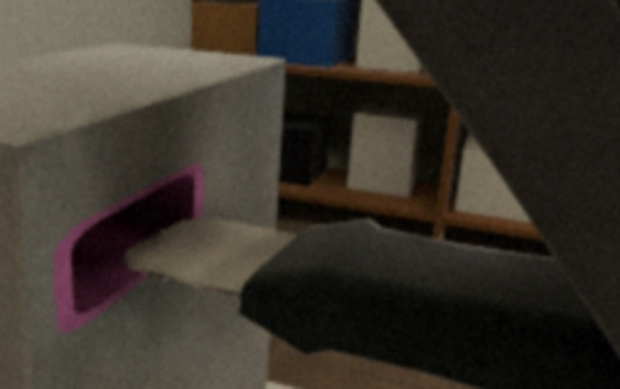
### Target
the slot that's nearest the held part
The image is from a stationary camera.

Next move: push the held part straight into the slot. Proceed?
Not yet. Roll the held part 5 degrees counterclockwise, as seen from its back end. Then guide it straight in.
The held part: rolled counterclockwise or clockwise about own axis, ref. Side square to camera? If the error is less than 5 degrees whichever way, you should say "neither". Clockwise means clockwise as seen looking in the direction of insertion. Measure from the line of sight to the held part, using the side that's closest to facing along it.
Counterclockwise
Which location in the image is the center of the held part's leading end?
[155, 235]
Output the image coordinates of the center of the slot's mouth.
[142, 236]
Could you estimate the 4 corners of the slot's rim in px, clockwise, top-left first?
[70, 236], [194, 168], [193, 236], [73, 324]
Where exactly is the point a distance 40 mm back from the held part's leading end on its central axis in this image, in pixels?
[508, 315]
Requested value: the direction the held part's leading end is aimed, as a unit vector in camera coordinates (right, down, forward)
[-0.91, -0.16, 0.38]
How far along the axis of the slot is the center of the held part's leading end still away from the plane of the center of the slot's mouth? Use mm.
2 mm
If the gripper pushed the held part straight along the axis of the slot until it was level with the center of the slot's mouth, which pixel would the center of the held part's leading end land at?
[142, 233]
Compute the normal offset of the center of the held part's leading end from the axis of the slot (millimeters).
0 mm
